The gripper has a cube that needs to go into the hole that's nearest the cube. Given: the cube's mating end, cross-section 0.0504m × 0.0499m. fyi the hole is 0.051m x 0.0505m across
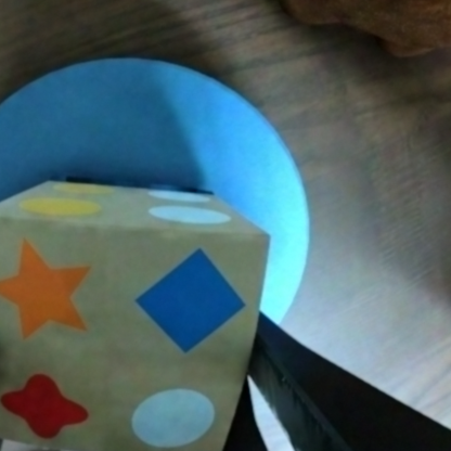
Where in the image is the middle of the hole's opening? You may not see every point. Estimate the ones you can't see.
(124, 260)
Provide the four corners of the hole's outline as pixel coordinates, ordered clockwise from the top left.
(49, 172), (216, 190), (188, 333), (43, 317)
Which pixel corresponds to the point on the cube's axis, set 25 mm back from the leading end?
(119, 304)
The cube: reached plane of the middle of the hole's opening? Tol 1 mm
no
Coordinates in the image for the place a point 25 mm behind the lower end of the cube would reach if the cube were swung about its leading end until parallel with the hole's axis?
(119, 313)
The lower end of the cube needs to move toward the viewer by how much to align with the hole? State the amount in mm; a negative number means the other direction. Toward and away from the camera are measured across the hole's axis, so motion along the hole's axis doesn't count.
-0.6
